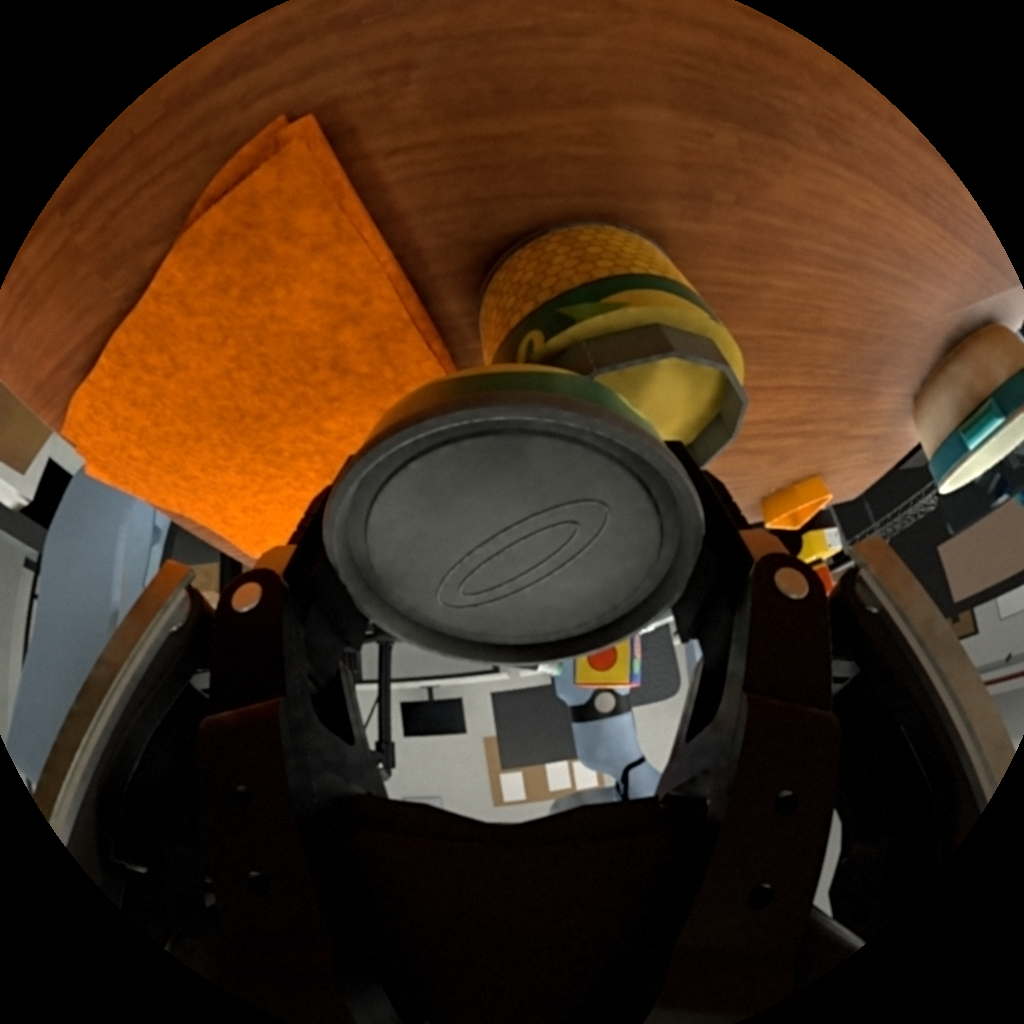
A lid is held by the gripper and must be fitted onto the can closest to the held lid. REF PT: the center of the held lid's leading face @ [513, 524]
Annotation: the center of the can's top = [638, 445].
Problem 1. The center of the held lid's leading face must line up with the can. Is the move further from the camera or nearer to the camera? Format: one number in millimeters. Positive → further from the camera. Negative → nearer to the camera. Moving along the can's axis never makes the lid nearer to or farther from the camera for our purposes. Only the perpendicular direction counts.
9.8
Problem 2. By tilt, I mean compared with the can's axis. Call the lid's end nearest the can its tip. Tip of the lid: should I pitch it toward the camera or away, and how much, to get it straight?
Toward, 23°
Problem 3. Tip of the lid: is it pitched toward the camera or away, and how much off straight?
Away, 23°
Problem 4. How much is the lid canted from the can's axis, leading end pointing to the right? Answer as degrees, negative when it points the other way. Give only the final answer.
1
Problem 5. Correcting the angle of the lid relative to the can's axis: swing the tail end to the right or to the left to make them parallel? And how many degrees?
right, 1°
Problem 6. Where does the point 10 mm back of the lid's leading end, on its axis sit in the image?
[513, 564]
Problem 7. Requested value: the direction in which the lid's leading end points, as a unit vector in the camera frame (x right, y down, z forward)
[0.00, -0.66, 0.75]
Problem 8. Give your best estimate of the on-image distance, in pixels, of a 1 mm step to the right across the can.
4.3
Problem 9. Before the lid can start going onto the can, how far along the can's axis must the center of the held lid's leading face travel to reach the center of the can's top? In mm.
15.7 mm
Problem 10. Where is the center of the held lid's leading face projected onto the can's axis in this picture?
[659, 507]
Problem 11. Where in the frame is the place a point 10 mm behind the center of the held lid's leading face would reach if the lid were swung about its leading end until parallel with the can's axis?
[521, 574]
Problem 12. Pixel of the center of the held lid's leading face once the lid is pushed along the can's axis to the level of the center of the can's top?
[503, 456]
